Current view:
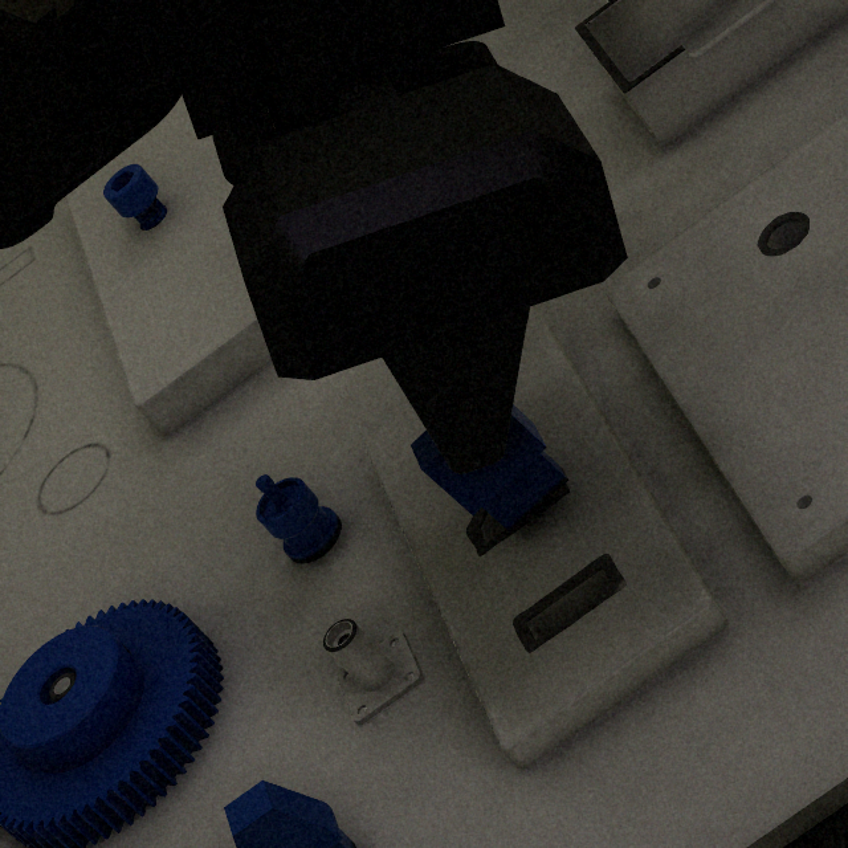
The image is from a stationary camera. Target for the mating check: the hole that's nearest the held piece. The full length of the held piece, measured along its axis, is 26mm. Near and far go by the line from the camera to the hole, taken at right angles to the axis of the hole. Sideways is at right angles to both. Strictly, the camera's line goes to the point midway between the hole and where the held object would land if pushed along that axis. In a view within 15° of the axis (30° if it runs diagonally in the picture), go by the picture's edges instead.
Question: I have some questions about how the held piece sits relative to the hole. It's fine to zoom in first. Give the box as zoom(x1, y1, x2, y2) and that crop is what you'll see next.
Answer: zoom(400, 410, 620, 630)
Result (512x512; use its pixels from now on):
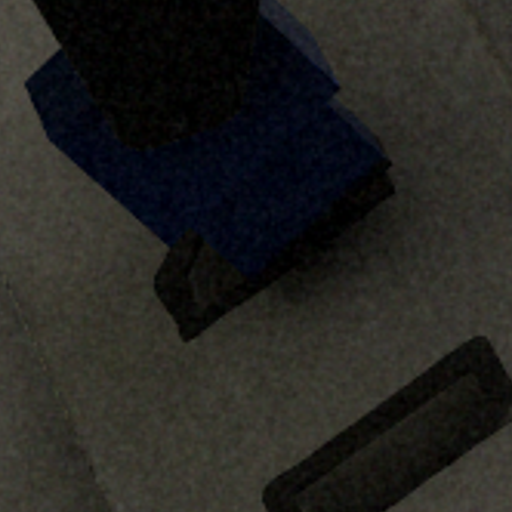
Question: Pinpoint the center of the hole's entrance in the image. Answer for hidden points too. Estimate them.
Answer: (266, 223)
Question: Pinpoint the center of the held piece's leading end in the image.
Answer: (315, 207)
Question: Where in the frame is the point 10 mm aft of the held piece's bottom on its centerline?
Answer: (242, 141)
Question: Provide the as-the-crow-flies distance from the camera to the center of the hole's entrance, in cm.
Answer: 58.7 cm
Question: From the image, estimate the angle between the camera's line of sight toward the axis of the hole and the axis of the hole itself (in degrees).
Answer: 53.2 deg
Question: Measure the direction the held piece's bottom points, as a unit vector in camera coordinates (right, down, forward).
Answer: [0.67, 0.60, 0.43]
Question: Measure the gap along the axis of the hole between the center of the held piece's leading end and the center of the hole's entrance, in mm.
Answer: 3.1 mm
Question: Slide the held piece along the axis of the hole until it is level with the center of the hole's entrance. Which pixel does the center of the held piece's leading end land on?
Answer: (333, 228)
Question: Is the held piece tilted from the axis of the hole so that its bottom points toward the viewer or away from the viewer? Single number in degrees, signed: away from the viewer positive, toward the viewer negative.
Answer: -8.5
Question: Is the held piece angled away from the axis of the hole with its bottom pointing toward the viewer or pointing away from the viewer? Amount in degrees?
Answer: toward, 8.5 deg
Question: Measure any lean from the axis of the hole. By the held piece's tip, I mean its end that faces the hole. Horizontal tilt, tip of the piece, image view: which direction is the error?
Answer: Right
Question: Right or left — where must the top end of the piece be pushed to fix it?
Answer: It must be pushed to the right.
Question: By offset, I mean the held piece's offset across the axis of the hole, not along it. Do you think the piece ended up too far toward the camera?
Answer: Yes
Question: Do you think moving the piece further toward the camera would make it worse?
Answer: Yes
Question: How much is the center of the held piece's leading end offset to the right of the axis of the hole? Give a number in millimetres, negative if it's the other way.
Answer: 4.4
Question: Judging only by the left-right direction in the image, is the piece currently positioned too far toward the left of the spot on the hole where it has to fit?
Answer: No
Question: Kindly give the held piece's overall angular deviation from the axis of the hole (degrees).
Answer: 10.9 deg
